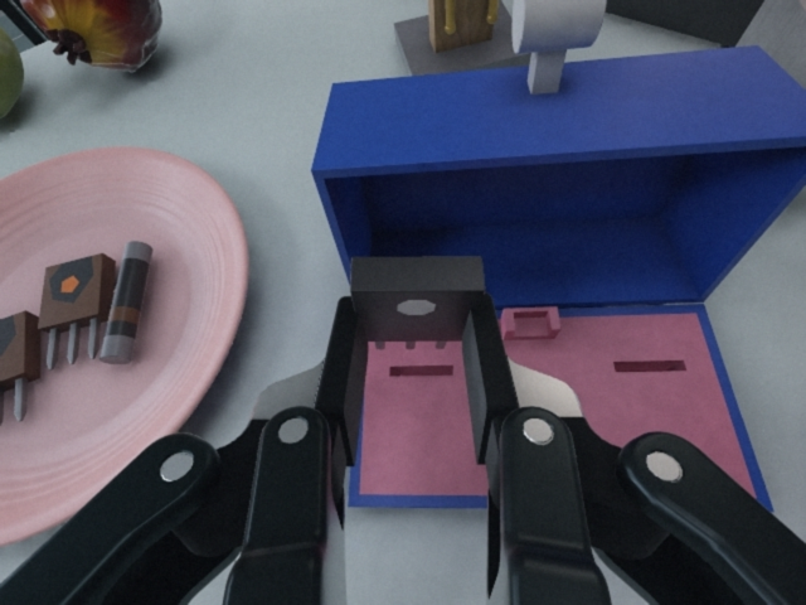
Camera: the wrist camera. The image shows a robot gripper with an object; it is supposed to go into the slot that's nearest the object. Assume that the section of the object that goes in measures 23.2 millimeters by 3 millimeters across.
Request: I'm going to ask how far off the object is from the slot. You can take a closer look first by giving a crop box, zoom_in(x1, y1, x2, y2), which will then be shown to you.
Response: zoom_in(340, 230, 520, 410)
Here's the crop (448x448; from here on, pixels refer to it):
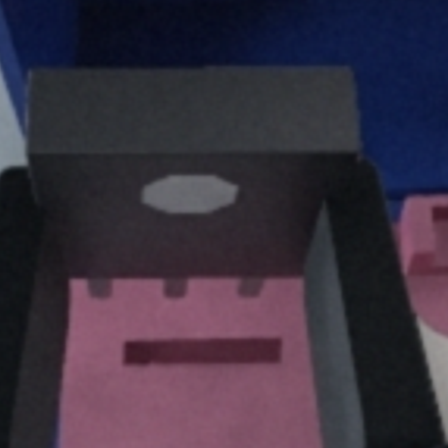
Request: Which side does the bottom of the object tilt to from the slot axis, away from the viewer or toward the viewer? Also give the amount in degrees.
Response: 2 deg away
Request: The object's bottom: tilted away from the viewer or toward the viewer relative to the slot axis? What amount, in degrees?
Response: 2 deg away
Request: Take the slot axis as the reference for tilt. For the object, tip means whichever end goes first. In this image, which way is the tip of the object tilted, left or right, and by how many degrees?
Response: Left, 6 degrees
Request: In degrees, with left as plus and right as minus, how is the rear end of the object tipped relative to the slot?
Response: -6°
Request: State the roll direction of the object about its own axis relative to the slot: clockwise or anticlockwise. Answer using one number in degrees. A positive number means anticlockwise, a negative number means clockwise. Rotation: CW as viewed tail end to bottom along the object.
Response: 1
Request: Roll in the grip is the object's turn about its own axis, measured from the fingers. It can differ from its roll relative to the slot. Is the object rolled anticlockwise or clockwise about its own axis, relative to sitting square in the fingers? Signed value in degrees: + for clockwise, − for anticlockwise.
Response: -1
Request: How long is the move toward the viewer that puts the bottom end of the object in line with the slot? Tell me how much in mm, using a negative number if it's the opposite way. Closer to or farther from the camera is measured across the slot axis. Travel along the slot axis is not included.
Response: 3
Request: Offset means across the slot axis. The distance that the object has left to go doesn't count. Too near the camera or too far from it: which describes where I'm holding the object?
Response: Too far from it.
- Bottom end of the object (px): (173, 295)
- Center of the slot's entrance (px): (202, 351)
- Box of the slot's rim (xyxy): [122, 336, 283, 365]
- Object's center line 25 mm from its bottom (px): (180, 228)
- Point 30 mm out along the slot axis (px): (187, 287)
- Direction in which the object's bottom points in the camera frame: [-0.02, 0.41, 0.91]
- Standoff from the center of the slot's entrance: 20 mm
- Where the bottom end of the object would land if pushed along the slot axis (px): (184, 337)
